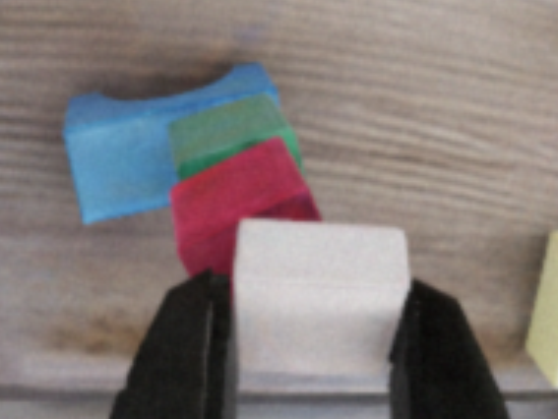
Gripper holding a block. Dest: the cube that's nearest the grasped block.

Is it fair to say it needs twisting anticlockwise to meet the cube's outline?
Yes
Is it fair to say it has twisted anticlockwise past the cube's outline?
No
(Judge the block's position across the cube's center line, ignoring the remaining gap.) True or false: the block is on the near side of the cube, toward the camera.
True
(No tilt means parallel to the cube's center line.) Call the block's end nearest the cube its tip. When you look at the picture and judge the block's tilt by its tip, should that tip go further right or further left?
The tip should go further left.
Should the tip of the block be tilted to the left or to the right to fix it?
The tip should be tilted to the left.
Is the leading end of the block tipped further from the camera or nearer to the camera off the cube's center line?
nearer
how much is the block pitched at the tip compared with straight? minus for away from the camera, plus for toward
+13°
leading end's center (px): (316, 271)
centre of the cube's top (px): (269, 275)
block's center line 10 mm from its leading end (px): (315, 311)
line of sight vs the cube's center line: 34°
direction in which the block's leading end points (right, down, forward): [0.00, -0.80, 0.60]
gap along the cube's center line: 8 mm
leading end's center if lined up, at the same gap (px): (277, 296)
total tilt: 23°
